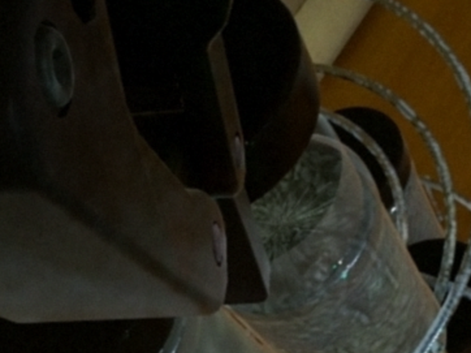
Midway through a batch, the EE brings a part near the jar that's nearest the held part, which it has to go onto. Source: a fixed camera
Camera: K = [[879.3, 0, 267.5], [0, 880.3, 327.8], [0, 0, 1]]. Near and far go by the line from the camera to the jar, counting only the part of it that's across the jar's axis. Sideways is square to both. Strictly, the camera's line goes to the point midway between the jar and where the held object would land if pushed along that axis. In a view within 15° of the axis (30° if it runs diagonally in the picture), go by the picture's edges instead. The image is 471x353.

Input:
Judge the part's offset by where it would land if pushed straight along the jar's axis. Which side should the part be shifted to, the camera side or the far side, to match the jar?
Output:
The far side, 1.0 mm.

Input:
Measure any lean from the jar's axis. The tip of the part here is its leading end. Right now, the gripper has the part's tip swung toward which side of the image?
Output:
Left
